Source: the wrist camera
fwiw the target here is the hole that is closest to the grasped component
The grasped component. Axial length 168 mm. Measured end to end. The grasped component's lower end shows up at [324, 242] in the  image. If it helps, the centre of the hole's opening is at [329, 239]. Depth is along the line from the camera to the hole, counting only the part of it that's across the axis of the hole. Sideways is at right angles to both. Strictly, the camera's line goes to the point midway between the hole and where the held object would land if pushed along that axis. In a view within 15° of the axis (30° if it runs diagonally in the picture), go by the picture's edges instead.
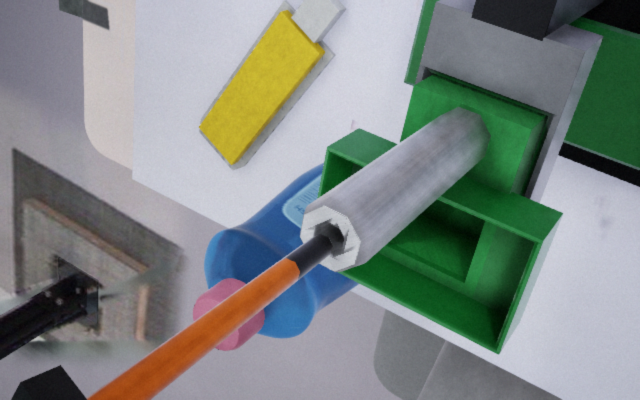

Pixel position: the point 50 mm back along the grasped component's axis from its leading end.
[249, 299]

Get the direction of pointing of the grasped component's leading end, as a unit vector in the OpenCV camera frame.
[0.38, -0.23, 0.90]

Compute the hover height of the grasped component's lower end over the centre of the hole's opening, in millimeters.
2.4 mm

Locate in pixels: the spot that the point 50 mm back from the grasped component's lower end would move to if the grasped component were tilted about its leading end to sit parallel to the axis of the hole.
[223, 321]

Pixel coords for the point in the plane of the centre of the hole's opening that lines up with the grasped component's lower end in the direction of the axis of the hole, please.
[328, 239]

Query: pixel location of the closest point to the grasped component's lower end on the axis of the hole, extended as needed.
[325, 242]

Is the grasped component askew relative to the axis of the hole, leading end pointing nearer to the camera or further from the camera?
further

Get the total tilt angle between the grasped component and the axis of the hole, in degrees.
13°
